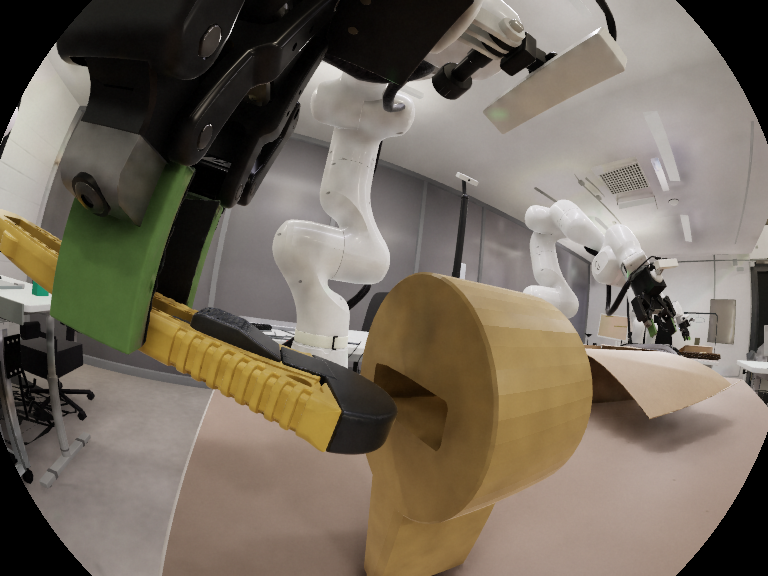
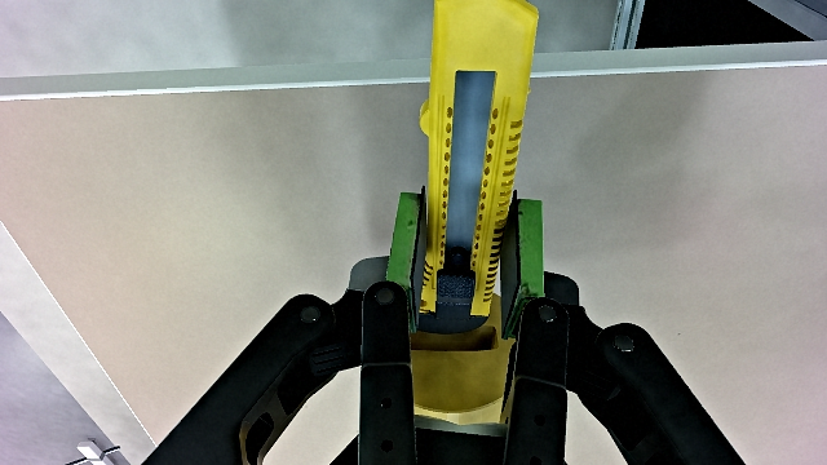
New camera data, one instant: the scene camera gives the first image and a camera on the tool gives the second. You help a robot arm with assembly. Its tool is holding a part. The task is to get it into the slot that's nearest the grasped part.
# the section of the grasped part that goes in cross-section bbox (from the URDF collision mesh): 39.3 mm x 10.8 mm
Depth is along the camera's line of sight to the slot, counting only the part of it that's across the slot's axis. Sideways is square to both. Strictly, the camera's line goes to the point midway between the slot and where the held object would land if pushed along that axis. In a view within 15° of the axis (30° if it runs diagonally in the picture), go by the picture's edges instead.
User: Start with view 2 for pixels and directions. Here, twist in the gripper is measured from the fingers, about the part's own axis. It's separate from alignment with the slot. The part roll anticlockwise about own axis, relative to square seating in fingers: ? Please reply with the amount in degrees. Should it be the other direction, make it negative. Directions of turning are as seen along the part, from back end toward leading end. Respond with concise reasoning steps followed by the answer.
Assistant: Across its leading end, its midline runs from x=421, y=324 to x=458, y=326
Square in the fingers, that would run from x=421, y=323 to x=458, y=326
So it's rolled about 2° anticlockwise
Answer: 2
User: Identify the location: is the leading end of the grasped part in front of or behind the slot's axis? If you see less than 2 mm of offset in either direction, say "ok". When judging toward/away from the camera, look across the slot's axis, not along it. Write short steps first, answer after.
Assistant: View 2: leading end at x=440, y=325, slot at x=448, y=338
View 1: leading end at x=384, y=409, slot at x=401, y=398
Let g be the gap along the axis, d the offset away from view 2's camera, and s the offset to the right in view 2
s ≈ -3.8 mm
In view 2 it looks 5.3 mm out along the axis: 0.64 g + 0.77 d + 0.01 s = 5.3
In view 1 it looks 2.9 mm across the axis (down is positive): 0.92 d - 0.4 s = 2.9
Solving: g = 6.5 mm, d = 1.5 mm
Answer: ok
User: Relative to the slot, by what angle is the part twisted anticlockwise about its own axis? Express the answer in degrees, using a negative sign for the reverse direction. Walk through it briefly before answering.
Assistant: Across its leading end, its midline runs from x=421, y=324 to x=458, y=326
Matched to the slot, that would run from x=421, y=325 to x=458, y=324
So it's rolled about 4° clockwise
Answer: -4
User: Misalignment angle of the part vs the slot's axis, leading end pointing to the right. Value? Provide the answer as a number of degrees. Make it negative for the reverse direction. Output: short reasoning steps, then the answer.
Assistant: Leading end at x=440, y=325
50 mm back along its center line: x=442, y=261
If it were straight, that would be at x=442, y=236
The difference has a component of 1.0 px to the right
At about 2.73 px/mm, that's 1.0 / 2.73 = 0.4 mm
Its back end leans asin(0.4 / 50) = 0° that way
Answer: 0
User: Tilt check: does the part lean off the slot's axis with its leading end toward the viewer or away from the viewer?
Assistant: Away
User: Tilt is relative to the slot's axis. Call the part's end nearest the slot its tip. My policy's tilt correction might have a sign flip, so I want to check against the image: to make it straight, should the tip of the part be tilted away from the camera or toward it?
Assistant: The tip should be tilted toward the camera.
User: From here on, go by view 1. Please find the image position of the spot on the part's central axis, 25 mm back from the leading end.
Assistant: x=292, y=385
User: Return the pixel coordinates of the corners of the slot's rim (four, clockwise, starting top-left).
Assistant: x=376, y=359, x=449, y=399, x=438, y=455, x=371, y=397
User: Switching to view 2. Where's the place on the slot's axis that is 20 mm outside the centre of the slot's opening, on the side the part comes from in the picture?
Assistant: x=449, y=307
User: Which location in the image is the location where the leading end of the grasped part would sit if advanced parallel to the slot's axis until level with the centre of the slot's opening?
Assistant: x=440, y=335
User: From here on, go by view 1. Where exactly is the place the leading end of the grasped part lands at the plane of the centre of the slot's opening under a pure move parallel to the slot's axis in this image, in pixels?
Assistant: x=406, y=409
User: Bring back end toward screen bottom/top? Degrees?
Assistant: Toward screen bottom, 13°
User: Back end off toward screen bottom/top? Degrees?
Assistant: Toward screen top, 13°
